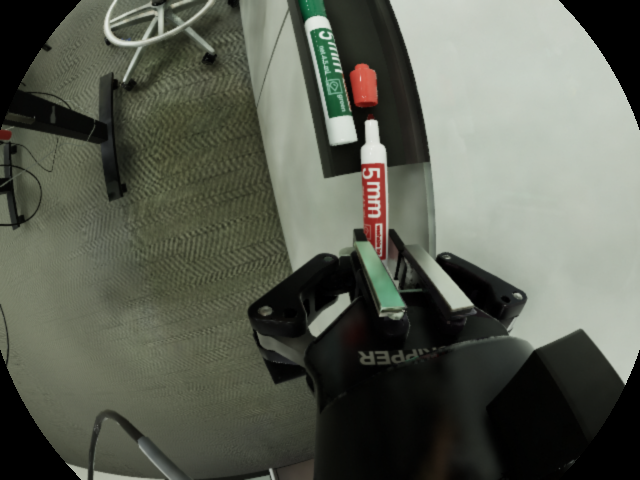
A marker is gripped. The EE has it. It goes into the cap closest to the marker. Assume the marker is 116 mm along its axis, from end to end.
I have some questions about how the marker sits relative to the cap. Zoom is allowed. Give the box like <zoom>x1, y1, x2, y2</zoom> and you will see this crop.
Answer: <zoom>320, 70, 420, 170</zoom>
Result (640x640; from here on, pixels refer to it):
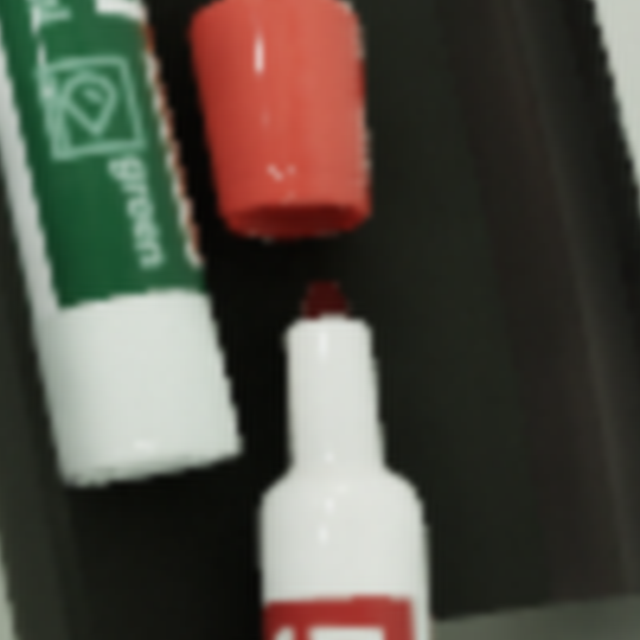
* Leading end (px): (323, 283)
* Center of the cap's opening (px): (296, 220)
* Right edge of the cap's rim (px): (360, 217)
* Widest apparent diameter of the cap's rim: 128 px
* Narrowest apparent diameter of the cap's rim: 33 px
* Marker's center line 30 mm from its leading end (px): (343, 555)
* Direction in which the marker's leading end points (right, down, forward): [-0.06, -0.97, -0.25]
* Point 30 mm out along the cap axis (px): (320, 492)
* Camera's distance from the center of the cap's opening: 16.6 cm
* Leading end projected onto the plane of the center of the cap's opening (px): (317, 223)
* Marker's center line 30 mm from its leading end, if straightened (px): (345, 555)
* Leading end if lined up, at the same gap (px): (302, 280)

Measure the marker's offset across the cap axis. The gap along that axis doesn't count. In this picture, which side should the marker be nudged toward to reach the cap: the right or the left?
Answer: It should be nudged toward the left.

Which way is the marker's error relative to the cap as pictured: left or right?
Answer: Right

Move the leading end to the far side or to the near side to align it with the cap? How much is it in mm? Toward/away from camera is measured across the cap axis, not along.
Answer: Can't tell exactly from this view: somewhere between 8.0 mm to the near side and 4.0 mm to the far side. I'd look again from closer, or from another side.
